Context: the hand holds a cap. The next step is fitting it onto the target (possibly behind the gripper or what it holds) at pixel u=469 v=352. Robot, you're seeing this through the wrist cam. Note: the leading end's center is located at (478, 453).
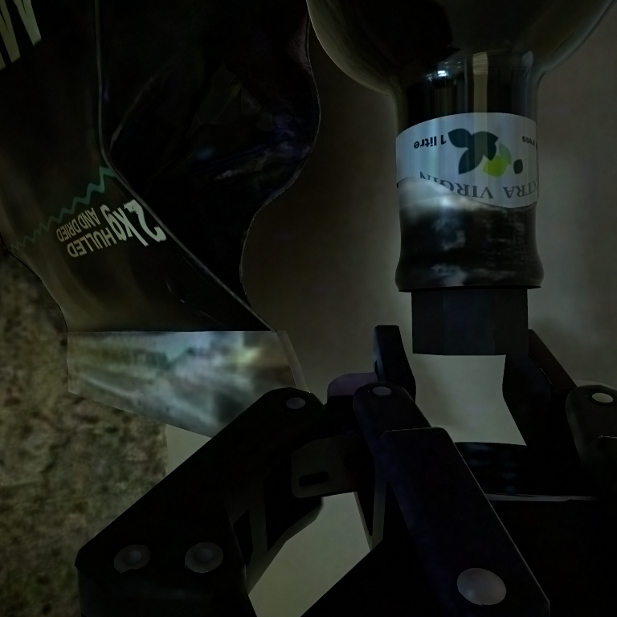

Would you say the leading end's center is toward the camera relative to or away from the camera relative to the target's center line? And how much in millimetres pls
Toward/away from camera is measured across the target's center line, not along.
Unclear from this view: somewhere between 18.0 mm toward and 0.0 mm. I'd look again from closer, or from another side.

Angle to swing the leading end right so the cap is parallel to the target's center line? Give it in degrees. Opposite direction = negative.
1

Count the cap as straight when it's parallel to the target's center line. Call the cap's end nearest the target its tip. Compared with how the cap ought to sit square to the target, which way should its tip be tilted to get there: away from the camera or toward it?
Toward it

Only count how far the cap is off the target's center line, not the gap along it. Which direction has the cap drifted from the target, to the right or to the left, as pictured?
It has drifted to the right.

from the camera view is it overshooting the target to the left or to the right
to the right

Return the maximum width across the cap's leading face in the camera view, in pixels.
150 px

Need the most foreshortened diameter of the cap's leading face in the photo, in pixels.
21 px

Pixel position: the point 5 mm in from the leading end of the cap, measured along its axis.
(479, 476)

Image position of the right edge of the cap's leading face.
(556, 455)

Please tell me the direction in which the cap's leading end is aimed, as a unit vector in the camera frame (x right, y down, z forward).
[0.06, -0.93, 0.36]

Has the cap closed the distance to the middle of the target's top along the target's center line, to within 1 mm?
No

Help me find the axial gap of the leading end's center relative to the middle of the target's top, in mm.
22.8 mm

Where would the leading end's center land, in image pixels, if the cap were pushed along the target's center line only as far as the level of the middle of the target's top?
(476, 352)

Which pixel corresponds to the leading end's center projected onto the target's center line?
(471, 450)
